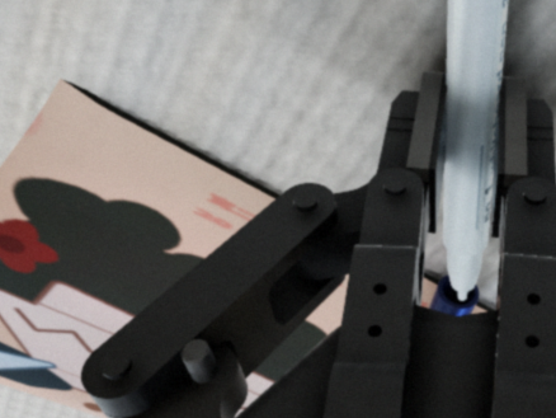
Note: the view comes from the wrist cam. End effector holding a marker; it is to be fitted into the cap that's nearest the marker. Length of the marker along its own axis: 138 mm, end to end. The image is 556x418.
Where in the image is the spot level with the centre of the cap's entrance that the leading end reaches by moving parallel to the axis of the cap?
[456, 310]
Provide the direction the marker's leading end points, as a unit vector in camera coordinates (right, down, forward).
[-0.04, 0.71, 0.71]
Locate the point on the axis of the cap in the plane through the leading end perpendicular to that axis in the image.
[464, 277]
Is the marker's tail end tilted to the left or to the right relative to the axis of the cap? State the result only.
left
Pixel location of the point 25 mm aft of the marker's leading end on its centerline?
[465, 243]
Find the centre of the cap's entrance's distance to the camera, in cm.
25.0 cm
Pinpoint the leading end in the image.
[462, 297]
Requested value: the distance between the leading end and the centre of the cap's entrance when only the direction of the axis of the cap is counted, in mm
7 mm
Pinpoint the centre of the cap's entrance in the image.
[458, 290]
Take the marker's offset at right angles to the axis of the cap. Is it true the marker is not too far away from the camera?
Yes
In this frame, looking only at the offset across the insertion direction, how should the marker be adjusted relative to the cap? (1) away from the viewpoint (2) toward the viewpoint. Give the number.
1
